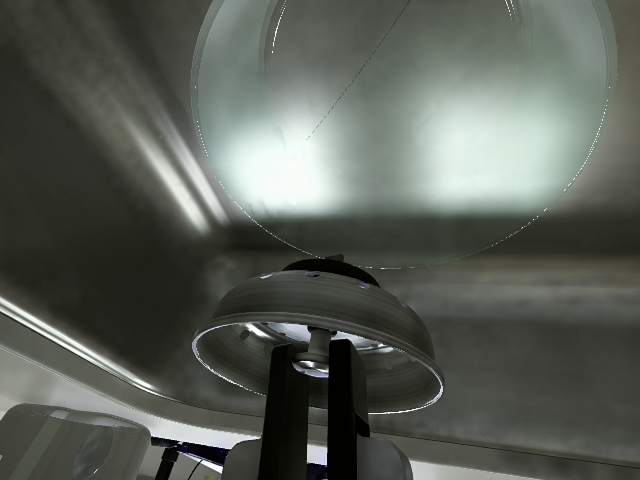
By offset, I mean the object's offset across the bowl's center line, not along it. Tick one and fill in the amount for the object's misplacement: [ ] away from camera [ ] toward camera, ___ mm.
Away from camera, 30.1 mm
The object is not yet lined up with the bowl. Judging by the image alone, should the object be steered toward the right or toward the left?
Toward the right
